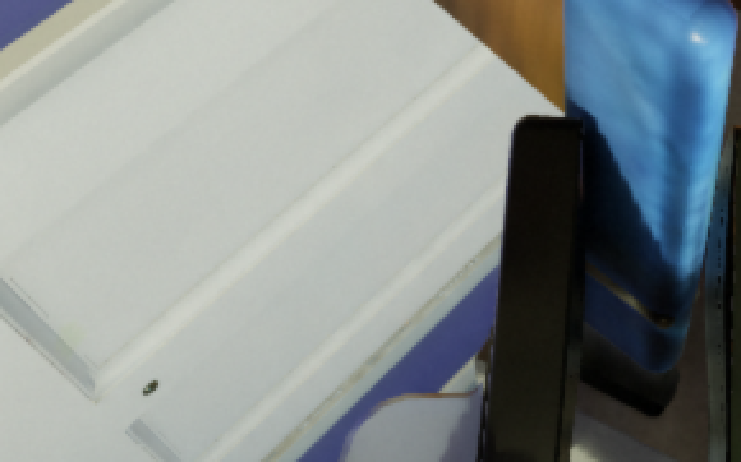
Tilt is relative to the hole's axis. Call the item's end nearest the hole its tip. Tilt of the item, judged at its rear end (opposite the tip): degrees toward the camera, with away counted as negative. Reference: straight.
-10°

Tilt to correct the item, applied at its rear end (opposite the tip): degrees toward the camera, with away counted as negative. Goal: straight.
10°

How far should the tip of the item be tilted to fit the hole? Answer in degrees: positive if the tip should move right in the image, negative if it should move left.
-2°

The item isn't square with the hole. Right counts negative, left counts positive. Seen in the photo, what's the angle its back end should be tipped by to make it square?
-2°

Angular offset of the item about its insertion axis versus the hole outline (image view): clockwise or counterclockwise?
clockwise

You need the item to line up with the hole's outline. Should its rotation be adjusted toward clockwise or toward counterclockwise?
It should be adjusted toward counterclockwise.

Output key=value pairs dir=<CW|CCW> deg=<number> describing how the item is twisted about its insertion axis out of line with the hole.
dir=CW deg=15
